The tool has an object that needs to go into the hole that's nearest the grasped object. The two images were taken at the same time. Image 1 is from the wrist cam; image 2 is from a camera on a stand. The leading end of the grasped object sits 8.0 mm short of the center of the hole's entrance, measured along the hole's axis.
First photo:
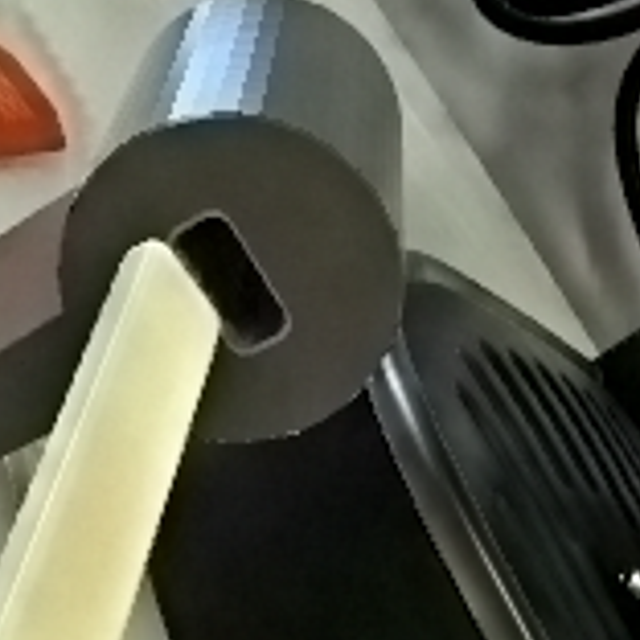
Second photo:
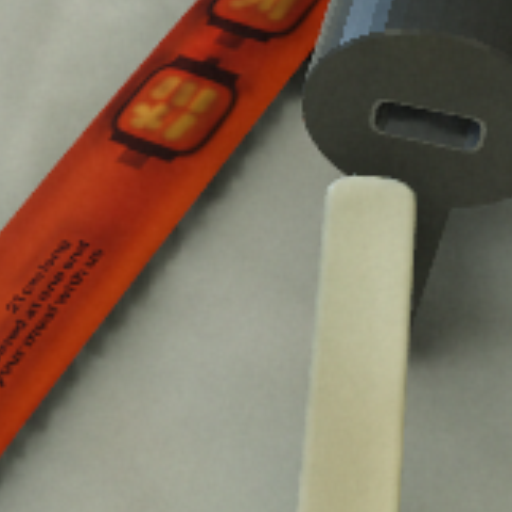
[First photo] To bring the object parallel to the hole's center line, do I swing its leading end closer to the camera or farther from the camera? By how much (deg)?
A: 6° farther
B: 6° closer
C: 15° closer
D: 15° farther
D
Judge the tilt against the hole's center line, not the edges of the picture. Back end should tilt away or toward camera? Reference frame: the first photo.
toward
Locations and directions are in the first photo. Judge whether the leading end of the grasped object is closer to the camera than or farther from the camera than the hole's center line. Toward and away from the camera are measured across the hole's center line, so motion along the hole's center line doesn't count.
Closer
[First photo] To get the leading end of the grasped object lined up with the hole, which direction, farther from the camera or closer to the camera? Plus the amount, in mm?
Farther, 2.0 mm
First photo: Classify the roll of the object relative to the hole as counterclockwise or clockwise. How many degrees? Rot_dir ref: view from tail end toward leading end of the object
Counterclockwise, 1°
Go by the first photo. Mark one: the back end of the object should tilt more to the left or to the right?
right
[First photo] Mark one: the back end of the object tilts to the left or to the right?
left
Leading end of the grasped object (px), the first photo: (177, 279)
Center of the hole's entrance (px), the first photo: (229, 283)
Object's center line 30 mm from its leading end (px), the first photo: (88, 526)
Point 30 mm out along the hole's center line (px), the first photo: (197, 426)
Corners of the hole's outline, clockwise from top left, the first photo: (164, 240), (220, 210), (292, 326), (237, 355)
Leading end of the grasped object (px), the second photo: (371, 181)
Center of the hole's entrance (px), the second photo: (427, 125)
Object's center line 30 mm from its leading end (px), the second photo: (351, 455)
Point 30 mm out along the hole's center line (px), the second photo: (370, 353)
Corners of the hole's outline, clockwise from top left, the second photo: (378, 99), (483, 120), (475, 152), (373, 130)
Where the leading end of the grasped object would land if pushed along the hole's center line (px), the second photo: (386, 126)
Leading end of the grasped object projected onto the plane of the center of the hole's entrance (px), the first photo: (186, 247)
